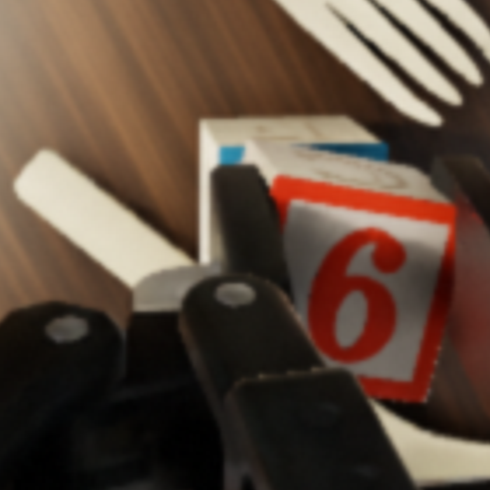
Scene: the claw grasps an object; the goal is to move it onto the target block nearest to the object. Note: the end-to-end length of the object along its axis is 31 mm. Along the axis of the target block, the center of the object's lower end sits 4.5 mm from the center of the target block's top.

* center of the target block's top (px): (301, 228)
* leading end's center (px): (314, 239)
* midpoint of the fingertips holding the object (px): (341, 218)
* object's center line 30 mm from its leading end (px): (349, 293)
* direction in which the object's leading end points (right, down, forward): [-0.05, -0.20, 0.98]
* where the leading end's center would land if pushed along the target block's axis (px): (310, 233)
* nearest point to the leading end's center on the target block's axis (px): (305, 234)
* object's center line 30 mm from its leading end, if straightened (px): (350, 289)
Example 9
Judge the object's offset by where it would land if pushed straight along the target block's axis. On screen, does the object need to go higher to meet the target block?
Yes
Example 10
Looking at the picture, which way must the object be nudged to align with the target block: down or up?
Up
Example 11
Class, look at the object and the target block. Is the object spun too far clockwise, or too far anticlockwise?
clockwise
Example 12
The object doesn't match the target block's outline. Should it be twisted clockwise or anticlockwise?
anticlockwise
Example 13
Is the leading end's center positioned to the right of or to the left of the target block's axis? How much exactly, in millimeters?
right, 1.5 mm
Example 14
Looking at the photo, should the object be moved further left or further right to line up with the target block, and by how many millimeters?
Further left, 1.5 mm
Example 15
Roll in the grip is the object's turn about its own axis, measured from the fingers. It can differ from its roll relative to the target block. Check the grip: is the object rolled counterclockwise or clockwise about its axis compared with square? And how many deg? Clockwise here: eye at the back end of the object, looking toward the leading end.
clockwise, 12°
